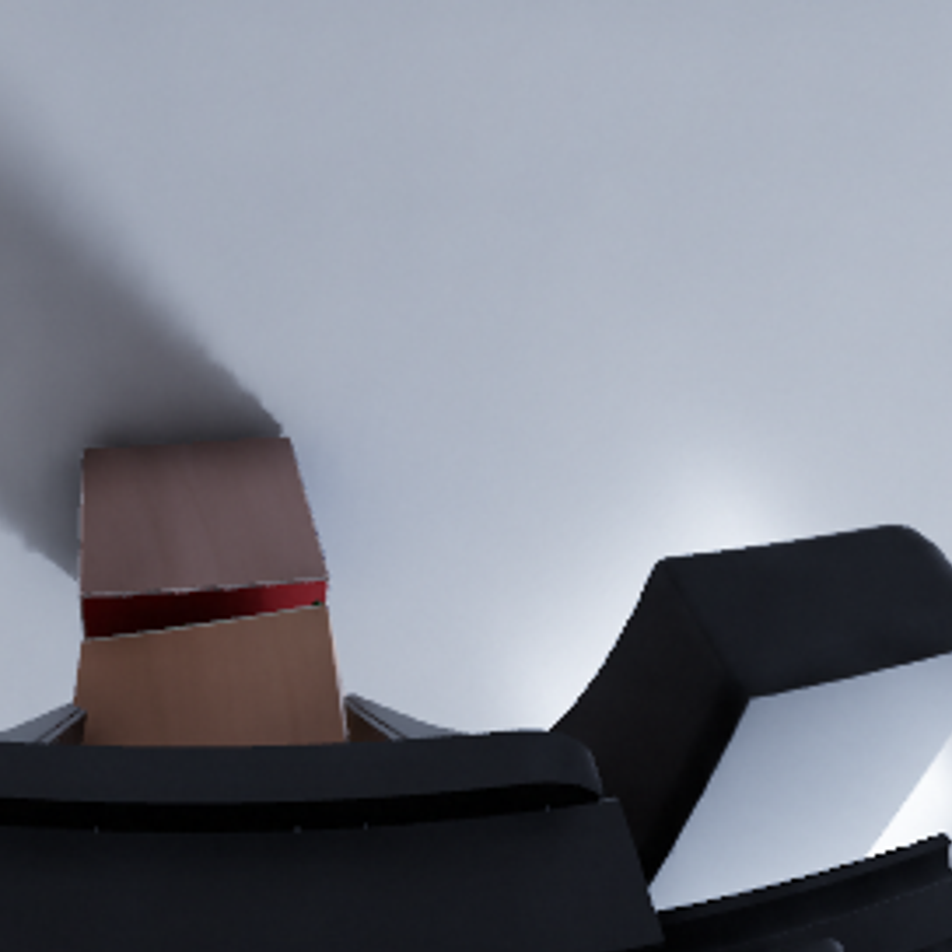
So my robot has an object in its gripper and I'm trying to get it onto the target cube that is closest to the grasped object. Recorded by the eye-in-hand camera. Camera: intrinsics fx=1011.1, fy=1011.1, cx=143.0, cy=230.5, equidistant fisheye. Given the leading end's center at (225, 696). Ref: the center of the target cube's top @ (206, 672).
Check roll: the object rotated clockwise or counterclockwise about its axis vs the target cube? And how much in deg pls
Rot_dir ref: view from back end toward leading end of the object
Counterclockwise, 11.5°
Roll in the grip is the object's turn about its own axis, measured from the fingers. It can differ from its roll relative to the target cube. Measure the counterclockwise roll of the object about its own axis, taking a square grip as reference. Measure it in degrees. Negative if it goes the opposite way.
+11.7
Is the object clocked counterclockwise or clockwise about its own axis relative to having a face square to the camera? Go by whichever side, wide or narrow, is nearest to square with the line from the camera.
Counterclockwise
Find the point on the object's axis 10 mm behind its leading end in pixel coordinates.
(226, 743)
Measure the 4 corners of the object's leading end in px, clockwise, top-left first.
(79, 633), (326, 595), (355, 747), (140, 777)
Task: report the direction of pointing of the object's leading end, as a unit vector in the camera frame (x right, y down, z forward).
[0.05, -0.39, 0.92]
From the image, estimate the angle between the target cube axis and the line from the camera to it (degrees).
48.2°
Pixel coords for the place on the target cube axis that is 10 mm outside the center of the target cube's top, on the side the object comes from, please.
(211, 716)
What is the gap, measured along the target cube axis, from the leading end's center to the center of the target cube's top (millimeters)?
6.3 mm
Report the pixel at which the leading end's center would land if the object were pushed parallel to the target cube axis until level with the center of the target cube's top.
(221, 669)
